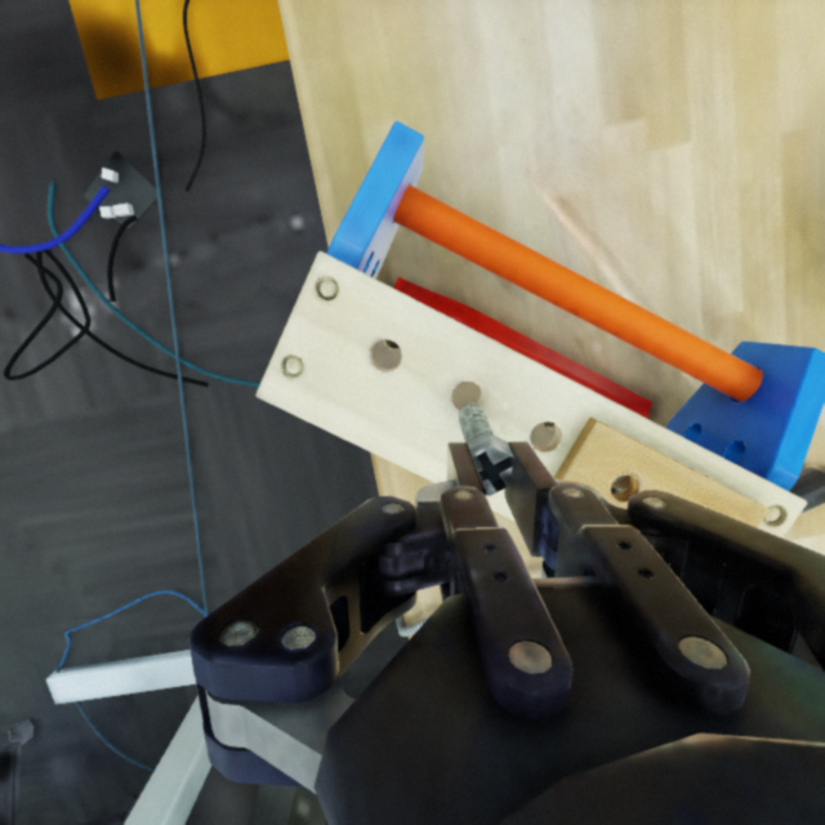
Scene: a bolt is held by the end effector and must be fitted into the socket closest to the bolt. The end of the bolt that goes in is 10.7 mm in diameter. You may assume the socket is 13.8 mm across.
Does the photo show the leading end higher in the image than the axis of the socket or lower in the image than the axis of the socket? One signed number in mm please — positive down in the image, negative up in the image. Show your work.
Leading end at (469,409), socket at (467,397)
Gap along the axis ≈ 10.1 mm
Pushed straight in, it lands at (466,404)
Its miss has a component of 7.5 px down in the image
Scale that way ≈ 2.21 px/mm
Offset = 7.5 / 2.21 = 3.4 mm
=> 3.4

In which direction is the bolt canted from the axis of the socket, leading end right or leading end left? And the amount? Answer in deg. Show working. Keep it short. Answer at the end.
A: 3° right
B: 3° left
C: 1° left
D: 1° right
Leading end at (469,409)
50 mm back along its center line: (490,469)
If it were straight, that would be at (484,440)
The difference has a component of 7.4 px right
At about 3.03 px/mm, that's 7.4 / 3.03 = 2.4 mm
Its back end leans asin(2.4 / 50) = 3° that way, so its leading end points left
=> B

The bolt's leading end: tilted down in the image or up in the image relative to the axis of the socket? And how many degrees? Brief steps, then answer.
Leading end at (469,409)
50 mm back along its center line: (490,469)
If it were straight, that would be at (484,440)
The difference has a component of 30.5 px down in the image
At about 2.91 px/mm, that's 30.5 / 2.91 = 10.5 mm
Its back end leans asin(10.5 / 50) = 12° that way, so its leading end points up in the image
=> up, 12°
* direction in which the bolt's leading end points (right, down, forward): [-0.04, -0.41, 0.91]
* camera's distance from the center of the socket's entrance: 22.1 cm
